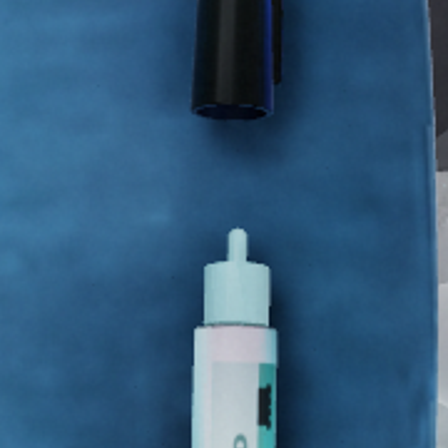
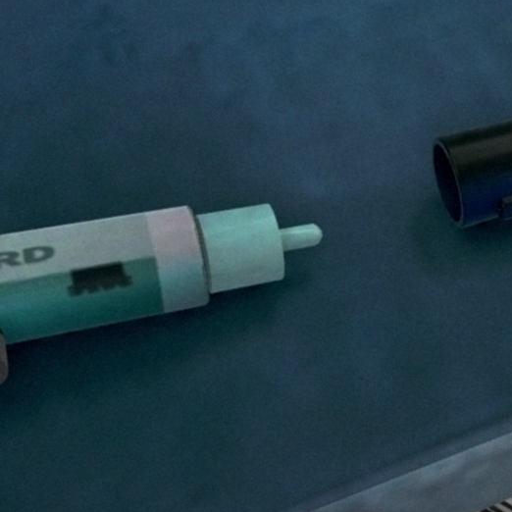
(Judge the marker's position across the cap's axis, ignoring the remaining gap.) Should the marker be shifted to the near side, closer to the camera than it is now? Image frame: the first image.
Yes

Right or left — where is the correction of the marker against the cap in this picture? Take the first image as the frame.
Left

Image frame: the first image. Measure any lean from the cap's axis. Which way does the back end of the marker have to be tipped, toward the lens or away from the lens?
Away from the lens

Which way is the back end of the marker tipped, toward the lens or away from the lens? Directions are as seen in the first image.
Toward the lens
